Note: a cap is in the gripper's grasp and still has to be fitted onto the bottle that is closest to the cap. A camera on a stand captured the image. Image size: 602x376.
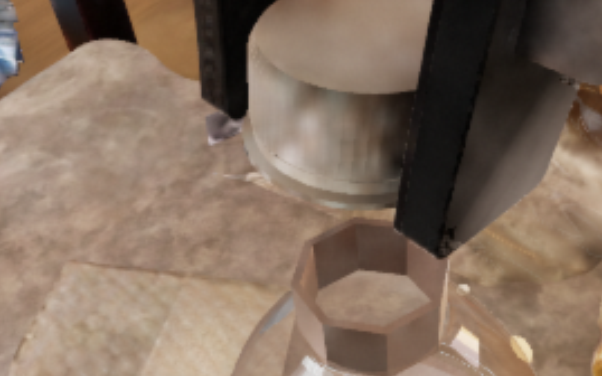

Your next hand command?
Swing the cap's rear end 8° left, pivoting on its bottom. Move the cap 0.6 mm right and 2.8 mm toward the camera. Then guide it straight on.
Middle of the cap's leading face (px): (355, 134)
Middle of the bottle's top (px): (368, 271)
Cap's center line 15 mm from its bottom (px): (366, 34)
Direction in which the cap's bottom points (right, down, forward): [0.06, 0.70, 0.71]
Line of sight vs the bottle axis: 41°
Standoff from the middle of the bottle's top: 25.1 mm
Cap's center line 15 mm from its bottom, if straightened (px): (349, 37)
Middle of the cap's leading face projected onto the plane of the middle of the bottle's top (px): (364, 258)
